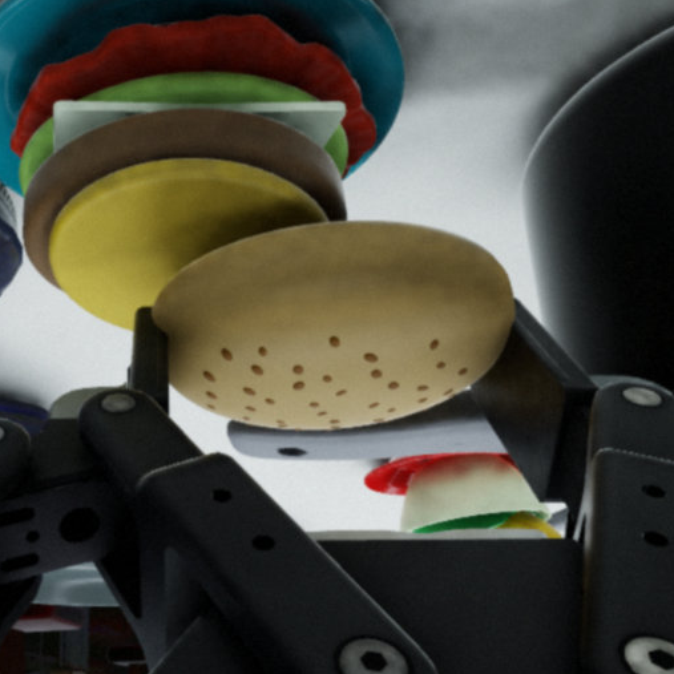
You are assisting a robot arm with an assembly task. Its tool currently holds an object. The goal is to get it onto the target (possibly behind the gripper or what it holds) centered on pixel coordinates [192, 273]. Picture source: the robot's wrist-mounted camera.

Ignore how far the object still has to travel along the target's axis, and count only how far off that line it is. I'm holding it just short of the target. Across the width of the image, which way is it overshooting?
To the right.
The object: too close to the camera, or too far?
Too close
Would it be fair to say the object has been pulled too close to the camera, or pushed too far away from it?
pulled
